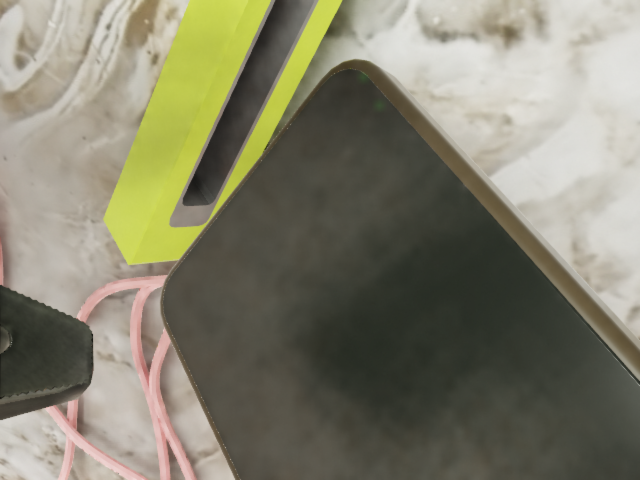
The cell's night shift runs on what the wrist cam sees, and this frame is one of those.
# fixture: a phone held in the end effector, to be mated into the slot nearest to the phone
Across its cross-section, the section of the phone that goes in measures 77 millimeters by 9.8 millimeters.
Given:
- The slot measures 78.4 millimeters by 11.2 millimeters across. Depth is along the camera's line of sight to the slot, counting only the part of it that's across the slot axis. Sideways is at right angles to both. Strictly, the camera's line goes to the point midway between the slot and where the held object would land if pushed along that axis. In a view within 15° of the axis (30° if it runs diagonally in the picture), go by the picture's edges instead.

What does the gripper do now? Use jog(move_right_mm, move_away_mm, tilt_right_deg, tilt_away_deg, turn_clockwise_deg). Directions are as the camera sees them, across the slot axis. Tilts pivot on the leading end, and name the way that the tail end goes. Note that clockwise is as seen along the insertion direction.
jog(12.5, 7.6, 2, 5, -14)

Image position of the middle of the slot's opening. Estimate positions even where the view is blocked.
(251, 91)

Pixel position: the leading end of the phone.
(254, 181)

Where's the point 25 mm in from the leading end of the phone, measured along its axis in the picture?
(304, 260)

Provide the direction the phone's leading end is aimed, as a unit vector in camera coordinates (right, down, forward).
[-0.47, -0.69, 0.55]

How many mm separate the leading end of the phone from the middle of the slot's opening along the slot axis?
28.0 mm

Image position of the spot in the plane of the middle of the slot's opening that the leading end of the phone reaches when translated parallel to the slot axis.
(198, 105)

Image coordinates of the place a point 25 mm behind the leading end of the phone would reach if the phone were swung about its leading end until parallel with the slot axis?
(312, 260)

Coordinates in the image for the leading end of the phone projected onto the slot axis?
(309, 163)
